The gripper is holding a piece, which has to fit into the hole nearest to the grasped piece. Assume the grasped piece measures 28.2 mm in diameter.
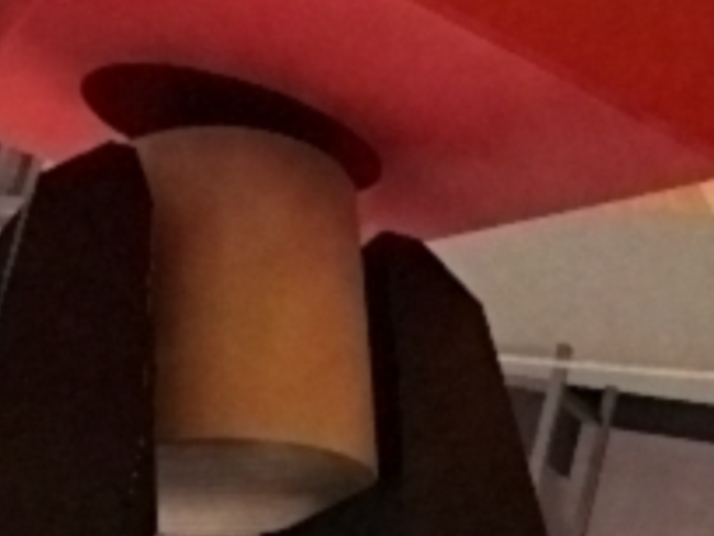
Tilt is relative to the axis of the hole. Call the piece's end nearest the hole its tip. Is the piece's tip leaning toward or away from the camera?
It's leaning away from the camera.

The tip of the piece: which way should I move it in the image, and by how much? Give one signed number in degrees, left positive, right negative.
-15°

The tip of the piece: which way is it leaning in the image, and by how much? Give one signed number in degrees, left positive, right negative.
15°

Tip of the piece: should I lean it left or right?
Right.

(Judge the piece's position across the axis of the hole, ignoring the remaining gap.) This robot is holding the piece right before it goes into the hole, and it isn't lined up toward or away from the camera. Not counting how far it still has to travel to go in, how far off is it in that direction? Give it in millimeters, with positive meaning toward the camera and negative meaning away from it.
-2.1 mm
